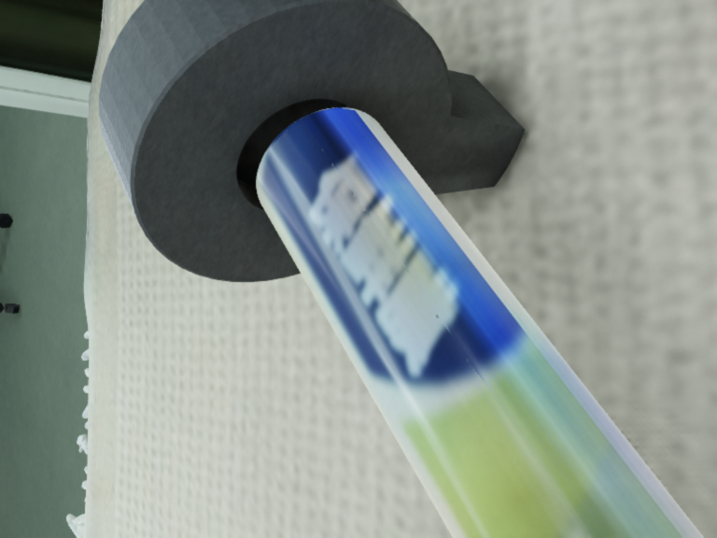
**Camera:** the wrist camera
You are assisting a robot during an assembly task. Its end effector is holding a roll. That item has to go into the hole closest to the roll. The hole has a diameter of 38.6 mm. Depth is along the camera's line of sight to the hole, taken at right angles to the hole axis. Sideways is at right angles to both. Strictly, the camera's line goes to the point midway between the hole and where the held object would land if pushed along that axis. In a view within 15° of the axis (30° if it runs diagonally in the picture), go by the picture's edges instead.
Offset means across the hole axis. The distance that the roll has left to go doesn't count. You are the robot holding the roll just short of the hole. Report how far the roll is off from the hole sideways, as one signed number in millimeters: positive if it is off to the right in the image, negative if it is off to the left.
+3.1 mm
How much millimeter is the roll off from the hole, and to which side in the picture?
3.1 mm to the right
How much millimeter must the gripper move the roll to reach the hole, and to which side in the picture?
3.1 mm to the left
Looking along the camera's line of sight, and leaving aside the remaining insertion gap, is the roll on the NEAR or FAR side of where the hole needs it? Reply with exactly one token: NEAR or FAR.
NEAR
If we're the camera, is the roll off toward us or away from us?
toward us
